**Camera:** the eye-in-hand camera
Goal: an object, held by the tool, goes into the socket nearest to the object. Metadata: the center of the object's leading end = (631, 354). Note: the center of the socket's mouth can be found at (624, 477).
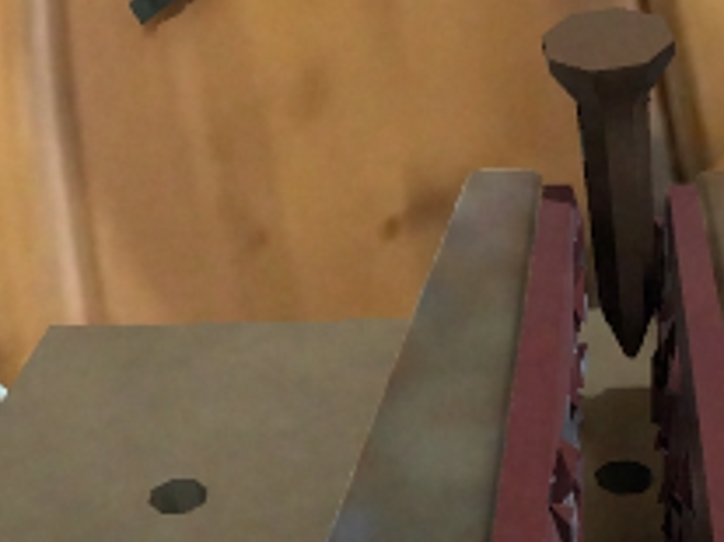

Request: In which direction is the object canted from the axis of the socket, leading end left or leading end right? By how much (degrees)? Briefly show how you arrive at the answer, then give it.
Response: Leading end at (631, 354)
20 mm back along its center line: (615, 140)
If it were straight, that would be at (643, 104)
The difference has a component of 25.7 px left
At about 14.68 px/mm, that's 25.7 / 14.68 = 1.8 mm
Its tail end leans asin(1.8 / 20) = 5° that way, so its leading end points right
Final answer: Right, 5 degrees

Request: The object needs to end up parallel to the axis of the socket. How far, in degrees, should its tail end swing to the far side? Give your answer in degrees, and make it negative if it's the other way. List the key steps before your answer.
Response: If it were straight, the object would be seen about 61° from end-on
It's seen about 44° from end-on
Its tail end leans 61 - 44 = 17° to the near side, so its leading end points to the far side
Final answer: 17

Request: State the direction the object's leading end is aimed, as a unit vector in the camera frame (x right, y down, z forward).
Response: [0.07, 0.81, 0.58]

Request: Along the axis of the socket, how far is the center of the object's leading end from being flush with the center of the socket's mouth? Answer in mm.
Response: 11.8 mm

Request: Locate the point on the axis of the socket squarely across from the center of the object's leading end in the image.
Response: (631, 354)
